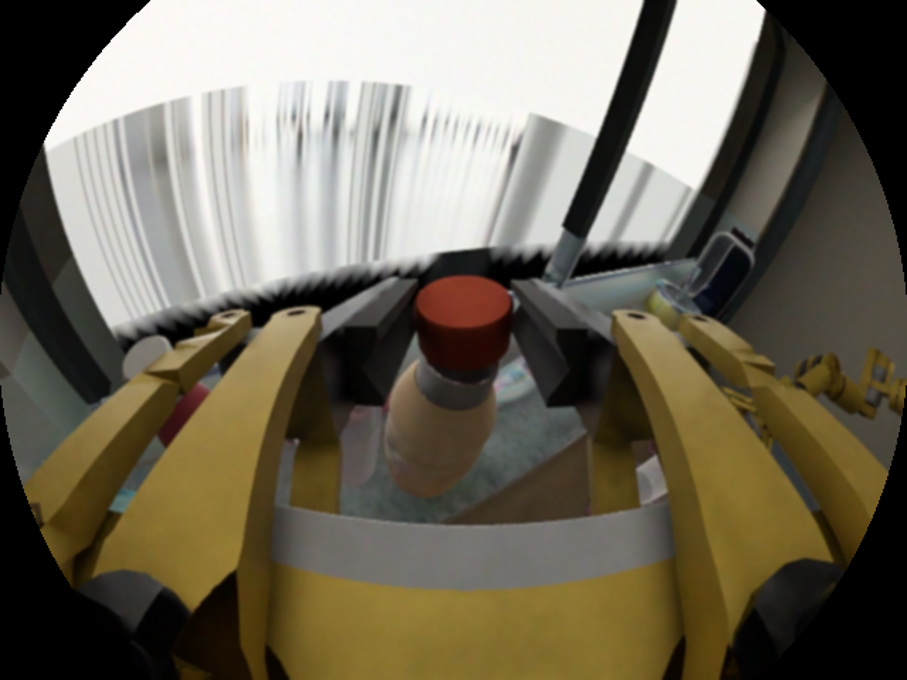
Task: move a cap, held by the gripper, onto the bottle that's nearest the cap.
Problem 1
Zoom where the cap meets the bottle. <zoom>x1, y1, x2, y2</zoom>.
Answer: <zoom>380, 270, 540, 430</zoom>
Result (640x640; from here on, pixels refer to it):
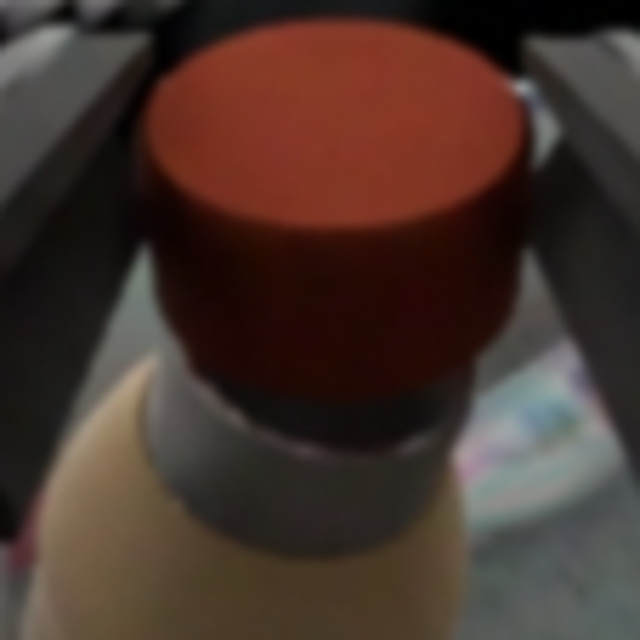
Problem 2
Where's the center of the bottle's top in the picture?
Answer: (328, 333)
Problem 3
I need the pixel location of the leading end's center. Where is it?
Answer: (337, 266)
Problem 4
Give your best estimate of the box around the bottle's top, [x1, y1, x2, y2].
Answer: [164, 220, 485, 468]
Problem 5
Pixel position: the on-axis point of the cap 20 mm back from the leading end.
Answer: (335, 111)
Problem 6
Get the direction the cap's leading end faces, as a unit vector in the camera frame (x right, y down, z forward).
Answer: [0.03, 0.76, 0.65]
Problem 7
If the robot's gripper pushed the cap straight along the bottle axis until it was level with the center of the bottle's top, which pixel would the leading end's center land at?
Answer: (323, 306)
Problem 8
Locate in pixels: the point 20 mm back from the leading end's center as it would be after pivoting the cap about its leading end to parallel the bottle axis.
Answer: (384, 124)
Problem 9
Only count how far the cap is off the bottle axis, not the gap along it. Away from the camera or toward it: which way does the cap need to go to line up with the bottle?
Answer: toward
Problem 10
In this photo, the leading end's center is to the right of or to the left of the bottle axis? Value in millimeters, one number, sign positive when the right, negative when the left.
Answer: -1.5
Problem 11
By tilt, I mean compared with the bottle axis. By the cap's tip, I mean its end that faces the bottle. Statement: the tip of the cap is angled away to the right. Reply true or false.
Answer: true
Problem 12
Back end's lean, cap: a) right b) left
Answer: b
